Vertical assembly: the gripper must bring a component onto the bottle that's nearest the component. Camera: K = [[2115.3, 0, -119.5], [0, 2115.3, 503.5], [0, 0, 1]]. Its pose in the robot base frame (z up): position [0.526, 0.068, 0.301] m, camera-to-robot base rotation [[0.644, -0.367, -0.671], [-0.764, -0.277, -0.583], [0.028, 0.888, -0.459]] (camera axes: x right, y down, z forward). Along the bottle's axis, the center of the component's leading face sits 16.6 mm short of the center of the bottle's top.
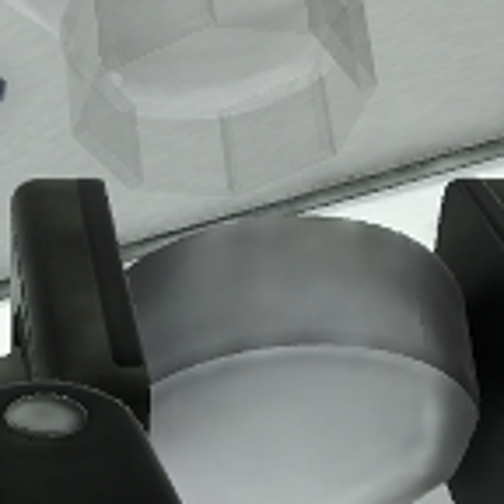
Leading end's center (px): (269, 322)
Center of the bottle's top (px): (222, 111)
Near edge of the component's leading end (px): (256, 211)
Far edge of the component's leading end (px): (281, 417)
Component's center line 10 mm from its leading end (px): (282, 430)
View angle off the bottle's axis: 53 deg
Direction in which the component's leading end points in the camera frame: [0.00, -0.87, 0.49]
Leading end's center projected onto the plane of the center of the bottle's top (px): (247, 151)
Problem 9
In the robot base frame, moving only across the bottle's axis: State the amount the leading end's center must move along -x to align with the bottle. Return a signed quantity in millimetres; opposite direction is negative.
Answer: -2.3
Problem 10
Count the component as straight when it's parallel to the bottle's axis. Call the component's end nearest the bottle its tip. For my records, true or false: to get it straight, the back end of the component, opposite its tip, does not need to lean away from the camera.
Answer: False
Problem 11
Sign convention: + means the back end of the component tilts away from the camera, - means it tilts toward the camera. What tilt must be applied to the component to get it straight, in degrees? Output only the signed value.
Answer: +2
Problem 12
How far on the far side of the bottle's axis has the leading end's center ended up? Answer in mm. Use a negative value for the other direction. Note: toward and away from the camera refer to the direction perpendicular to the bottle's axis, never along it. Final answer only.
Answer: 5.9
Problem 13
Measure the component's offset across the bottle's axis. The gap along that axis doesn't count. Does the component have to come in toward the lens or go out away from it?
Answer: in
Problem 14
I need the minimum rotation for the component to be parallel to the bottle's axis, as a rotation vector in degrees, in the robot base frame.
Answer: [2, -1, 0]
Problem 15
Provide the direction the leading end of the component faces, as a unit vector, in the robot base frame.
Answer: [-0.01, -0.04, -1.00]
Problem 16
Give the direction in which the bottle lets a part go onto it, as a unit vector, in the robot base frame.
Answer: [0.00, 0.00, -1.00]
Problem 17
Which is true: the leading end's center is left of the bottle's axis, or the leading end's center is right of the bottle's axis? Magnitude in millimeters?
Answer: Right, 1.5 mm
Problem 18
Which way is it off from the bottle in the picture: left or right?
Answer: Right
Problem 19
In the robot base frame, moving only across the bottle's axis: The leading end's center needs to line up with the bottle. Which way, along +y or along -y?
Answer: +y
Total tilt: 2 deg
